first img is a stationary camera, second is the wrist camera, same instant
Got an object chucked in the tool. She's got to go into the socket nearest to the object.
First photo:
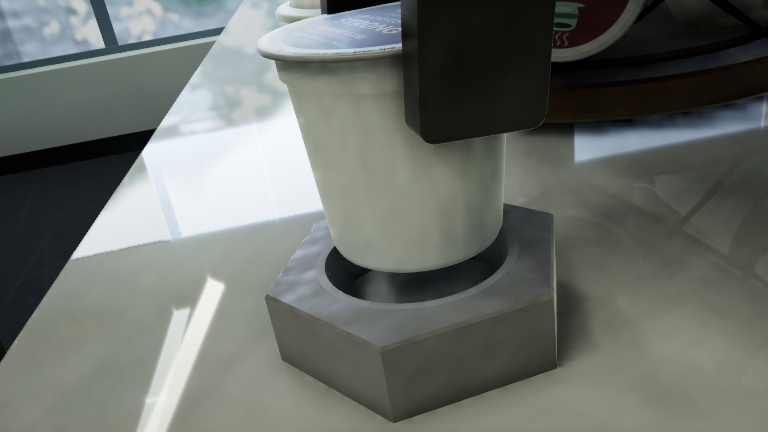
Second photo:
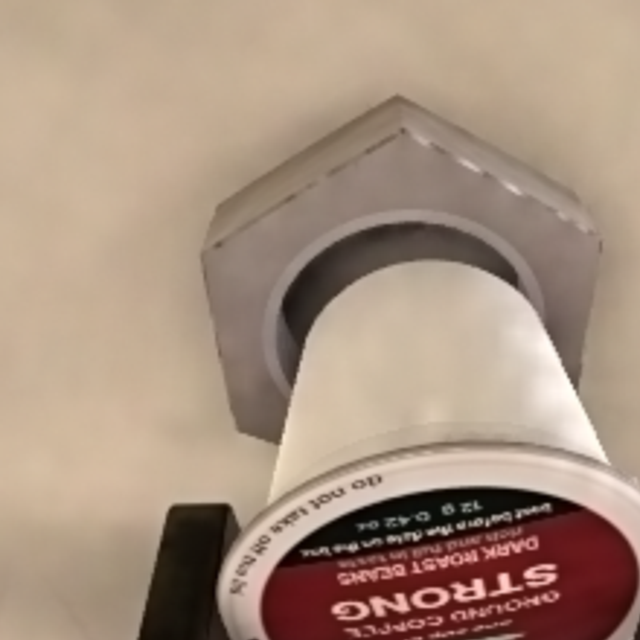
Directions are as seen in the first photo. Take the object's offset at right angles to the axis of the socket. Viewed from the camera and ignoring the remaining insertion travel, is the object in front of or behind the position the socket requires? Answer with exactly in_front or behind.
behind
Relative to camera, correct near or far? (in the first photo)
Near
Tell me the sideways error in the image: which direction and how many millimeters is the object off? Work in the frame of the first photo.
Right, 1.0 mm
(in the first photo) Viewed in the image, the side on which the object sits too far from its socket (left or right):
Right
